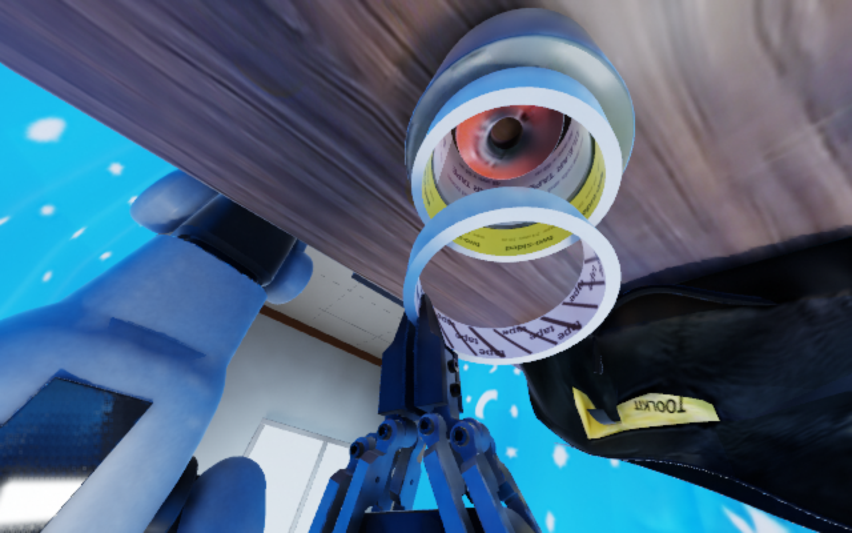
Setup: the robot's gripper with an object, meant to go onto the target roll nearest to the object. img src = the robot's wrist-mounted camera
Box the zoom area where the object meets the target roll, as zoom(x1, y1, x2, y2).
zoom(290, 0, 760, 470)
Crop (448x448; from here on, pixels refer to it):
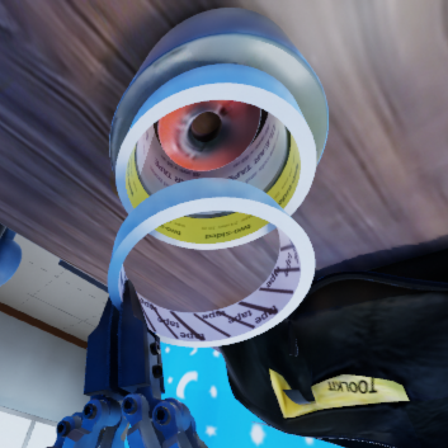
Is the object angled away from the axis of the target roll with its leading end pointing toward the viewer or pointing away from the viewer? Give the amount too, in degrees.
Away, 14°
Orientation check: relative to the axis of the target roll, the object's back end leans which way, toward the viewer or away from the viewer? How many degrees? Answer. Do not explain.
Toward, 14°
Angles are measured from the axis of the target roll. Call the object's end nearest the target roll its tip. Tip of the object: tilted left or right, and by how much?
Left by 11°
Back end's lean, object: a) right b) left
a
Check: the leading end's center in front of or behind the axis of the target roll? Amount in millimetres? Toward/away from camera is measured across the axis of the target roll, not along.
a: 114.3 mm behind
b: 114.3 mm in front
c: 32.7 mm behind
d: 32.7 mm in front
c
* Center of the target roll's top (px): [204, 189]
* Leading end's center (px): [197, 262]
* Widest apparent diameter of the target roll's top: 205 px
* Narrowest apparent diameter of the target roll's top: 164 px
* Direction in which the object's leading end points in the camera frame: [0.07, -0.59, 0.81]
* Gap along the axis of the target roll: 22.2 mm
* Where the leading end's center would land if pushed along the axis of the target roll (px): [199, 234]
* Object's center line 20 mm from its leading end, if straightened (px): [195, 292]
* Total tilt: 18°
